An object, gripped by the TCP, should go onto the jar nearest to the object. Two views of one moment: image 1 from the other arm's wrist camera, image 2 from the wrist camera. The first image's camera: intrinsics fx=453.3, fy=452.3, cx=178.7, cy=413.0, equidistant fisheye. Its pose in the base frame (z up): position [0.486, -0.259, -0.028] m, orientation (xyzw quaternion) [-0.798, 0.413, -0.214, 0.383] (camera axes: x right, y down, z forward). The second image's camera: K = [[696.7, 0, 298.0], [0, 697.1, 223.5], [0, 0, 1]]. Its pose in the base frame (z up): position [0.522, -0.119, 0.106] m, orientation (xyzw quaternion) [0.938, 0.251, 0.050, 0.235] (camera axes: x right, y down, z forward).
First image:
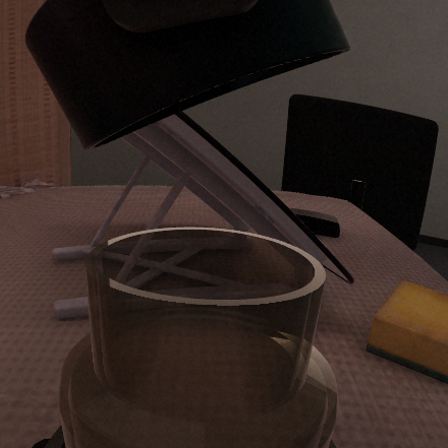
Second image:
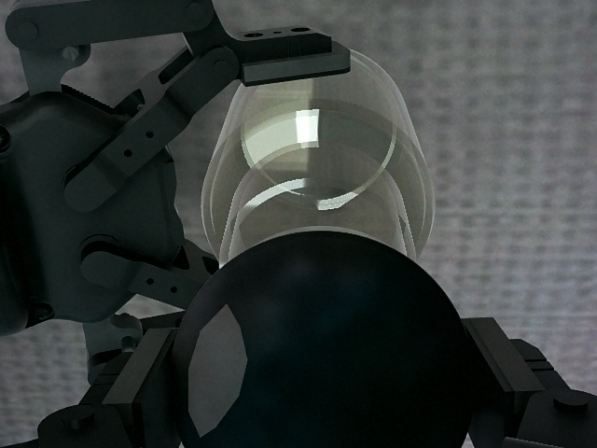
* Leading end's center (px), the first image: (215, 93)
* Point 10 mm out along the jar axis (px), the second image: (317, 287)
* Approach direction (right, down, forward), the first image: [-0.02, 0.79, 0.62]
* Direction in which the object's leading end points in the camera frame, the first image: [0.42, 0.73, 0.54]

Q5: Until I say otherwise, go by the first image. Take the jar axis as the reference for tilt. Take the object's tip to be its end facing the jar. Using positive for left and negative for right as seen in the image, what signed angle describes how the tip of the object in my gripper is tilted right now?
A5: -26°
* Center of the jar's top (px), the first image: (206, 256)
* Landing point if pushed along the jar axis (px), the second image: (320, 269)
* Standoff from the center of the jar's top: 37.7 mm
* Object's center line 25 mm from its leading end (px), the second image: (321, 381)
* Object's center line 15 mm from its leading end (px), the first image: (185, 33)
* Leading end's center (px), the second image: (321, 353)
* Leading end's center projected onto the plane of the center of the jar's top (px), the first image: (207, 255)

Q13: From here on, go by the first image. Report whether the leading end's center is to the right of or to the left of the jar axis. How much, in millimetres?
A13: Right, 0.4 mm

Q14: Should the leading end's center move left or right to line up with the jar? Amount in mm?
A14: Left, 0.4 mm
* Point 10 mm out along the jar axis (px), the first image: (208, 215)

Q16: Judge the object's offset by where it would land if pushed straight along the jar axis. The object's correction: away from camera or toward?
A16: Toward the camera.
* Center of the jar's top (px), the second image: (317, 267)
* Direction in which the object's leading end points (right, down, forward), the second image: [0.03, -0.03, 1.00]
